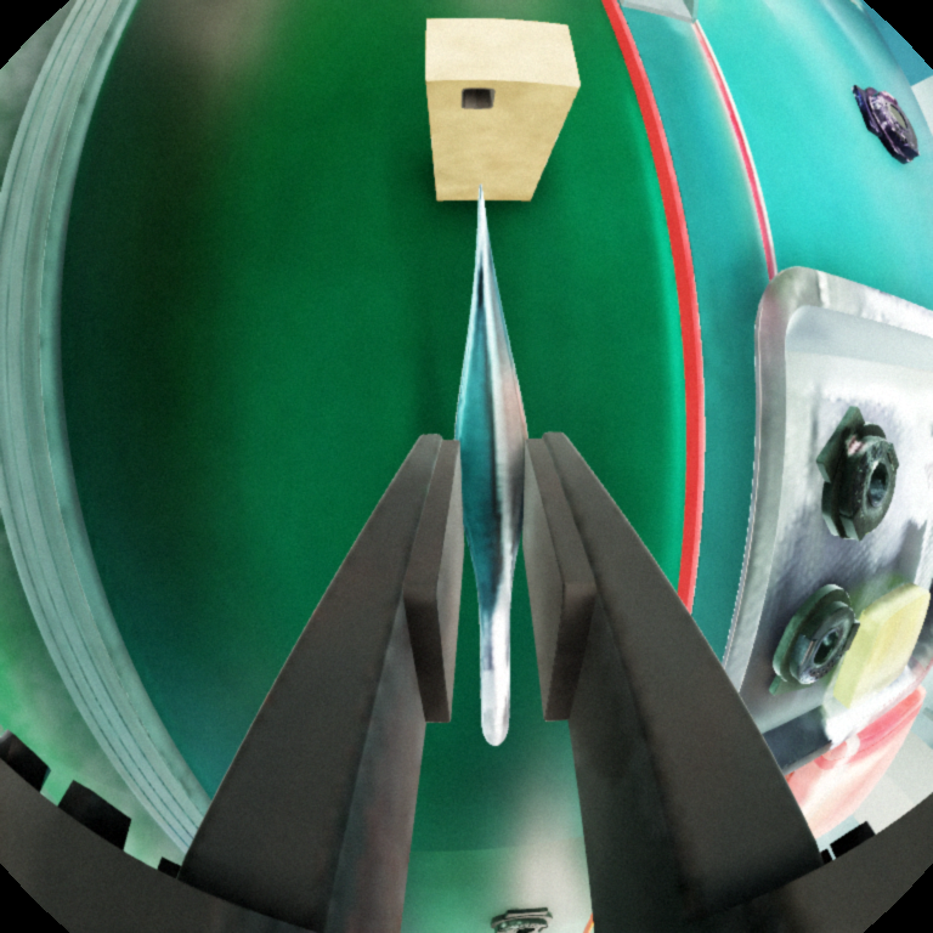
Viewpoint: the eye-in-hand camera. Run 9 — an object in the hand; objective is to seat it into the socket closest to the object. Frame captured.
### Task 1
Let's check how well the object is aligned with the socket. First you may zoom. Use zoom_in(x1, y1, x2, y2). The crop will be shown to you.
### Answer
zoom_in(290, 0, 660, 370)
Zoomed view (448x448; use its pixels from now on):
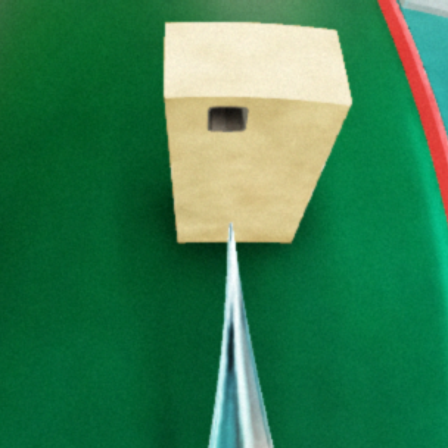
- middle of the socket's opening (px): [227, 119]
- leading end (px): [230, 226]
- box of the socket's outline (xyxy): [209, 107, 246, 130]
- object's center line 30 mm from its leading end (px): [238, 411]
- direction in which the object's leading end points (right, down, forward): [-0.04, -0.98, -0.21]
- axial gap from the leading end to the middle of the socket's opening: 24.1 mm
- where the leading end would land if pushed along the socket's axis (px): [224, 114]

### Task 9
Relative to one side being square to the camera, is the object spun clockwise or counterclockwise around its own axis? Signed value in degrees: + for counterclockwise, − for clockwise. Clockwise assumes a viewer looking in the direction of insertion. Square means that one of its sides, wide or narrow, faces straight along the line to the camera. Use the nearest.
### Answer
-5

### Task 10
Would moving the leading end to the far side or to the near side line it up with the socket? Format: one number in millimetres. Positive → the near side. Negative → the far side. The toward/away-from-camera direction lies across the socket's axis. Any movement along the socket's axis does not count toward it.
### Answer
-1.6
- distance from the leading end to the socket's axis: 1.7 mm
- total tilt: 2 deg
